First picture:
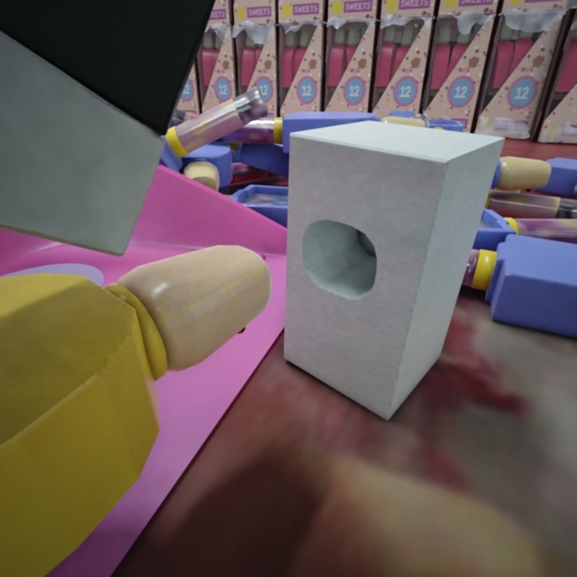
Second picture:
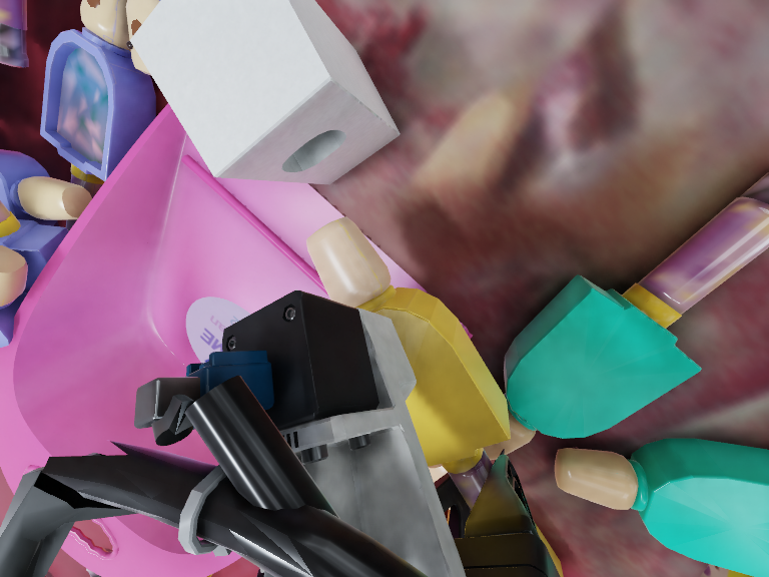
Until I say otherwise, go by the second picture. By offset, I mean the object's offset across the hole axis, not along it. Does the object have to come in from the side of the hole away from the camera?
Yes

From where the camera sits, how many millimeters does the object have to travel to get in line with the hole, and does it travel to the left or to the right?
11.3 mm, to the right

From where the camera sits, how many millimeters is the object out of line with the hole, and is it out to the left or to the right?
11.3 mm, to the left
